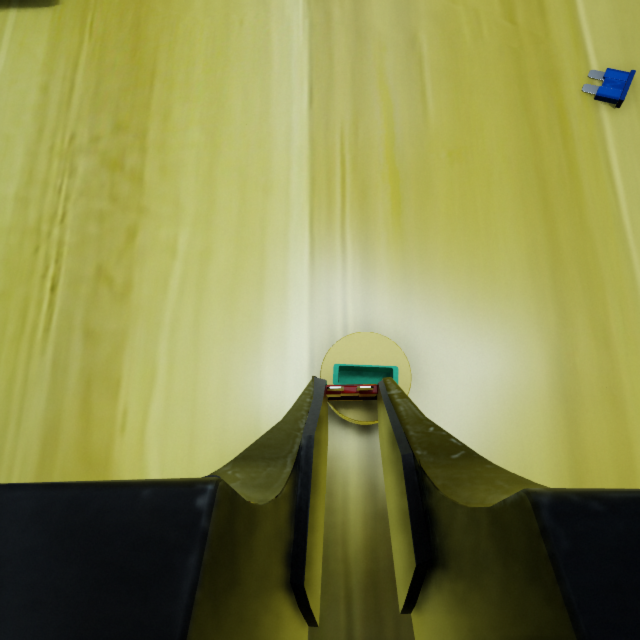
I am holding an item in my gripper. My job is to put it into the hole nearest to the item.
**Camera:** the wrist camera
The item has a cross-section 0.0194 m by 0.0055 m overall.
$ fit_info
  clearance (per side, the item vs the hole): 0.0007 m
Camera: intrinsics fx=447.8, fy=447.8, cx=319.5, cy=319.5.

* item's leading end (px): [349, 392]
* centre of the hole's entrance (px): [365, 375]
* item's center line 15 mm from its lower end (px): [350, 388]
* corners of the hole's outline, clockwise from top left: [338, 365], [393, 367], [393, 385], [337, 383]
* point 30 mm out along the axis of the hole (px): [368, 360]
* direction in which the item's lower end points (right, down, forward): [0.05, 0.25, 0.97]
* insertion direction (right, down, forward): [0.06, 0.27, 0.96]
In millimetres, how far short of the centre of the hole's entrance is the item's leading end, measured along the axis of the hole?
Unclear from nearly end-on: probably 0 to 16 mm. A side view would settle it.
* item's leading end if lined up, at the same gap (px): [366, 370]
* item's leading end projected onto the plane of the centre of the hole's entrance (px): [349, 396]
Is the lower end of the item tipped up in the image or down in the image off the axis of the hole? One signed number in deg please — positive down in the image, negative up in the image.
-2
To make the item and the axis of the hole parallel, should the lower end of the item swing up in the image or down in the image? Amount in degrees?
down, 2 degrees
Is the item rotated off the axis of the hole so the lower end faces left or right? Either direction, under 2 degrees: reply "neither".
neither
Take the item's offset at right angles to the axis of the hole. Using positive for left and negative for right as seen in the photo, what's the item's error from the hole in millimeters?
+6.2 mm
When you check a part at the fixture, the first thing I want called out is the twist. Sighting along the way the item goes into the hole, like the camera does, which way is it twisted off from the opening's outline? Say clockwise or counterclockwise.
counterclockwise
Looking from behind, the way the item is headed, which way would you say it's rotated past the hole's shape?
Counterclockwise.
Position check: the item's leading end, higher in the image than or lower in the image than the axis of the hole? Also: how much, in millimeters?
lower, 7.9 mm
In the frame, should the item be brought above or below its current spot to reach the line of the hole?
Above
